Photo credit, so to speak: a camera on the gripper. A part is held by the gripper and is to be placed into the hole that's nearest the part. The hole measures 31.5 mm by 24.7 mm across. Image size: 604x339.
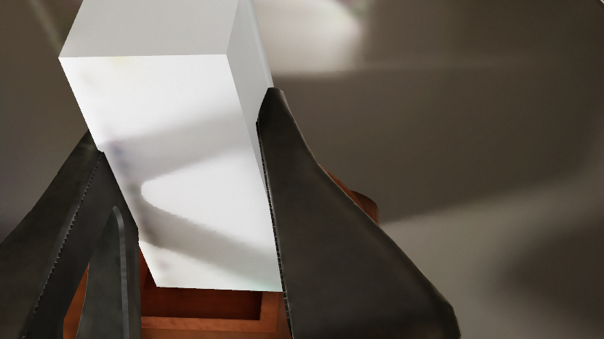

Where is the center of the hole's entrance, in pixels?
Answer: (195,270)

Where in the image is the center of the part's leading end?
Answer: (232,244)

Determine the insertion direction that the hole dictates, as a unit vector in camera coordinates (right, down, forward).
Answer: [0.12, 0.68, 0.72]

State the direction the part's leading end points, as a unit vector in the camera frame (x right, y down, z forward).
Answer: [0.15, 0.69, 0.71]

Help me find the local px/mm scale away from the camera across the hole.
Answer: 3.6

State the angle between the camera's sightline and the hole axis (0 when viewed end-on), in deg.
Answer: 36.2°

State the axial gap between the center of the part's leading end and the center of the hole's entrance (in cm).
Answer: 0.19 cm

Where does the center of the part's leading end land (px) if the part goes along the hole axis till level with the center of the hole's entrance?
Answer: (233,249)

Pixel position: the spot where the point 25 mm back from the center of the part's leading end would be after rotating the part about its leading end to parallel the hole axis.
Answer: (217,171)

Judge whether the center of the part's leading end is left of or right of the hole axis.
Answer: Right

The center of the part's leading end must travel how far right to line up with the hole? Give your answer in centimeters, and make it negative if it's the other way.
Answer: -0.94

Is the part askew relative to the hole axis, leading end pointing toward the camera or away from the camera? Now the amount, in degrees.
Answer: Toward, 0.7°

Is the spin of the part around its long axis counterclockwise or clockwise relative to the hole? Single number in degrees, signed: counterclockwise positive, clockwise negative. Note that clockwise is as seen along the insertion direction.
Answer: -1.9

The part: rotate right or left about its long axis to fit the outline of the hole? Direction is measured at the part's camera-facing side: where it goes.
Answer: Right

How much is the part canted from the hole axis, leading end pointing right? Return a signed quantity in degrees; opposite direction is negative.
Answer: 1.4

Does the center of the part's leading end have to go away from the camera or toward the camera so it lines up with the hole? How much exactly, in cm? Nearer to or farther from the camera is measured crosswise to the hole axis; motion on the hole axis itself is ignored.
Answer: Toward, 0.31 cm

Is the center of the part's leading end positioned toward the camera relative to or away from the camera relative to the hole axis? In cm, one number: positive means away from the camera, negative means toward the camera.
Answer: 0.31

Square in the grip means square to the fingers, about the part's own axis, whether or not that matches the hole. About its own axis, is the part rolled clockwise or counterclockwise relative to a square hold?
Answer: Clockwise
